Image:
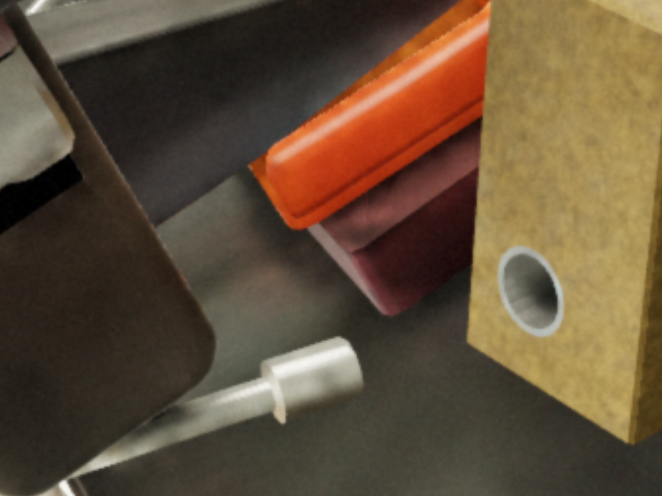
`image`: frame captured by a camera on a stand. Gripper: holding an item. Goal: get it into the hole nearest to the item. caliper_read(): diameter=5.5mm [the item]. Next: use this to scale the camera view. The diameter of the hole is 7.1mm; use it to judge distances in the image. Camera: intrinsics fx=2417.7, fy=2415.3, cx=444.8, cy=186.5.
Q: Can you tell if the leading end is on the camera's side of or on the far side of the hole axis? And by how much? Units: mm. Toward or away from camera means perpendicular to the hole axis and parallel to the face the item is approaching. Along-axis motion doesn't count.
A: 0.4 mm to the far side
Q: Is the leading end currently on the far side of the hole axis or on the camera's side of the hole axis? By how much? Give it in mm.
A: 0.4 mm to the far side
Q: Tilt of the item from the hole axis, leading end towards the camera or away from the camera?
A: Towards
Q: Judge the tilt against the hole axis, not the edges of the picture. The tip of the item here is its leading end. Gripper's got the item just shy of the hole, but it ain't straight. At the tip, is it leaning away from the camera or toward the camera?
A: Toward
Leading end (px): (351, 366)
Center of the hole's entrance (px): (530, 291)
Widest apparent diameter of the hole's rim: 79 px
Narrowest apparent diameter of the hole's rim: 49 px
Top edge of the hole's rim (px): (514, 254)
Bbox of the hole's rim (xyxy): [503, 253, 558, 328]
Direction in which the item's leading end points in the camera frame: [0.90, -0.28, 0.32]
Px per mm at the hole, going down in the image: 11.1
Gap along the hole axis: 20.8 mm
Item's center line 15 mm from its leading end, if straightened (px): (210, 426)
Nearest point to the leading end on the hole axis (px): (354, 366)
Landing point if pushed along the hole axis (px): (527, 291)
